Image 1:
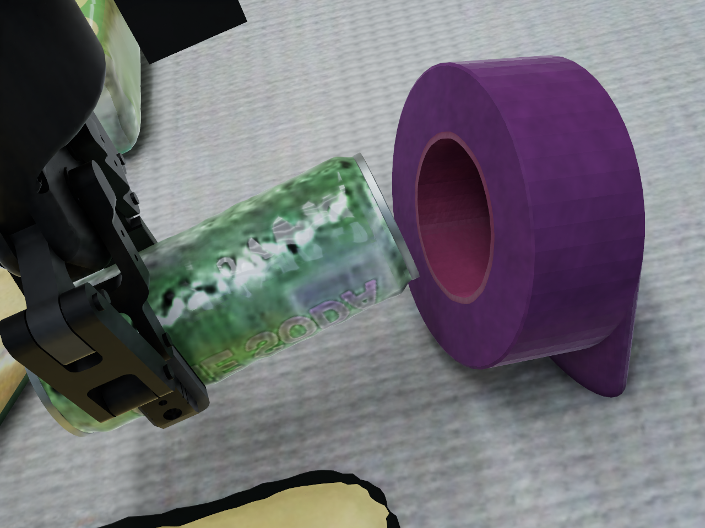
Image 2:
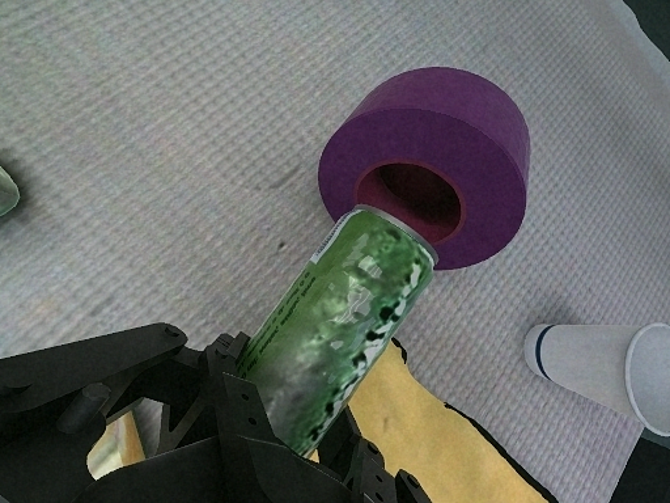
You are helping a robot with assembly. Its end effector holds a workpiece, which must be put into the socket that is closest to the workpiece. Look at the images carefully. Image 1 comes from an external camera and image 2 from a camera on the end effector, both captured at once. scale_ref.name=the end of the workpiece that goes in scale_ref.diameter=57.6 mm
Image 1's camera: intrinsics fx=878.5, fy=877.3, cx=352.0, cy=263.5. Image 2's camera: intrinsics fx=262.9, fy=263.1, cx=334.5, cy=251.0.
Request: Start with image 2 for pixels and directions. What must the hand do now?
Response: Swing the workpiece's tail end 11 degrees right and 25 degrees closer to the camera, pivoting on its leading end. Move the workpiece 5 mm farther from the camera. Then guide it straight in.
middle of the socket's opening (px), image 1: (451, 218)
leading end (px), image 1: (390, 214)
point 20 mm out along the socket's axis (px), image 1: (403, 225)
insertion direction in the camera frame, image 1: [0.93, -0.14, 0.33]
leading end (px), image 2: (394, 234)
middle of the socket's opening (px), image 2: (404, 208)
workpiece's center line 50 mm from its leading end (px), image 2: (339, 311)
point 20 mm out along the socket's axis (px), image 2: (394, 232)
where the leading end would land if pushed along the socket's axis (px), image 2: (408, 203)
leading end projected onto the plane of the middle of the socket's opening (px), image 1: (452, 206)
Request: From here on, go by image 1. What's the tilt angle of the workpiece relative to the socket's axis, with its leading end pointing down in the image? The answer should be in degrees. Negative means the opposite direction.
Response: -18
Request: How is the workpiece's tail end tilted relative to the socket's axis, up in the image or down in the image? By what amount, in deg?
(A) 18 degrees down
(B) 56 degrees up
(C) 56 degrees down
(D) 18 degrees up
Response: A
